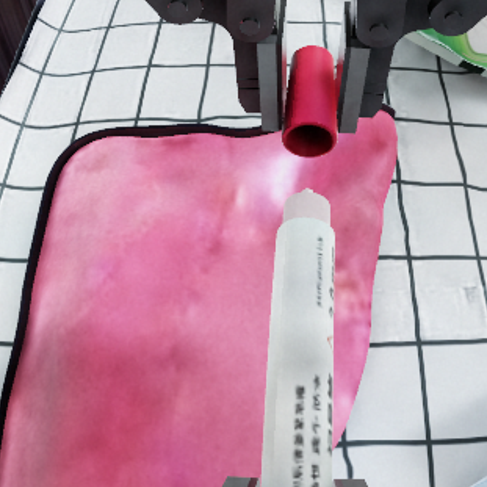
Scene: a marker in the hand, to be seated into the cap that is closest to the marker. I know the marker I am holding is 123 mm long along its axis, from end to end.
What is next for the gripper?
Tilt the marker's rear end 4.4 degrees away from the camera, pivoting on its leading end. Shift the marker 2 mm towards the camera. Then slide it straight in.
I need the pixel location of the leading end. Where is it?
(307, 190)
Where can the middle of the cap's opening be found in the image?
(309, 141)
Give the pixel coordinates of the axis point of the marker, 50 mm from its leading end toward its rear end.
(300, 355)
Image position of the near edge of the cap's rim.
(309, 124)
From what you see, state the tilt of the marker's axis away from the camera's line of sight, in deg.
49.1 degrees
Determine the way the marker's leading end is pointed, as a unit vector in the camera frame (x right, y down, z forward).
[0.00, -0.87, 0.50]
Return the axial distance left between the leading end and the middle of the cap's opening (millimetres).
17 mm
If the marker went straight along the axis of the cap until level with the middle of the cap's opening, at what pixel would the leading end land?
(309, 144)
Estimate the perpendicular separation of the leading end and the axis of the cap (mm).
2 mm
